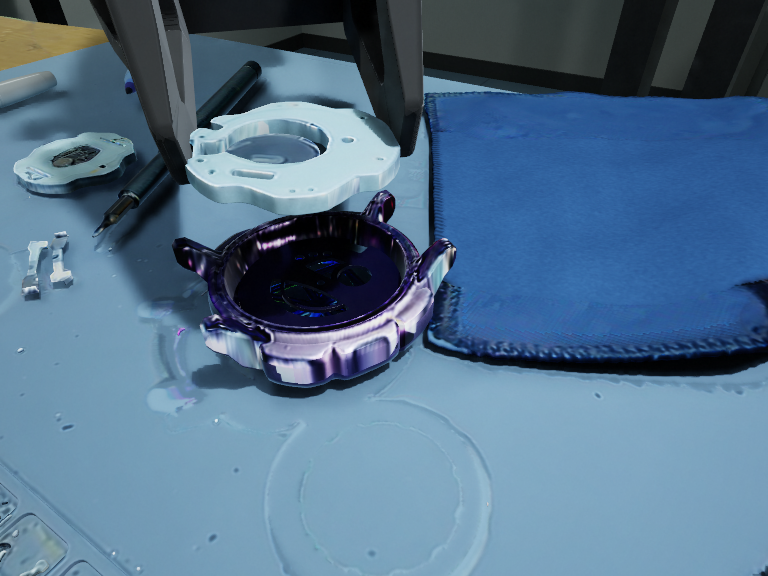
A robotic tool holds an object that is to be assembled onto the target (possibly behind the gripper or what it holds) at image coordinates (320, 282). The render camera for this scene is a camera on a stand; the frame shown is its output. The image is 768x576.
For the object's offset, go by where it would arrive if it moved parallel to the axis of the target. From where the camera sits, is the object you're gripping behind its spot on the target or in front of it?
In front
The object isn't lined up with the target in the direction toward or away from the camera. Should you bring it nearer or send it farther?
Farther
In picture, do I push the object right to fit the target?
Yes
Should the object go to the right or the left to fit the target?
It should go to the right.
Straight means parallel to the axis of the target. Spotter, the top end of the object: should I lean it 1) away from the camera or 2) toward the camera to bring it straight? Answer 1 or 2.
1
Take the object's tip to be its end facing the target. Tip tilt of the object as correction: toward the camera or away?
As correction, the tip should be tilted 2° toward the camera.
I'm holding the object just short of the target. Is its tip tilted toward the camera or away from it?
Away from the camera.
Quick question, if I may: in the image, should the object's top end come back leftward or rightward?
It should come back 2° leftward.
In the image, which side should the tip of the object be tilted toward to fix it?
Right
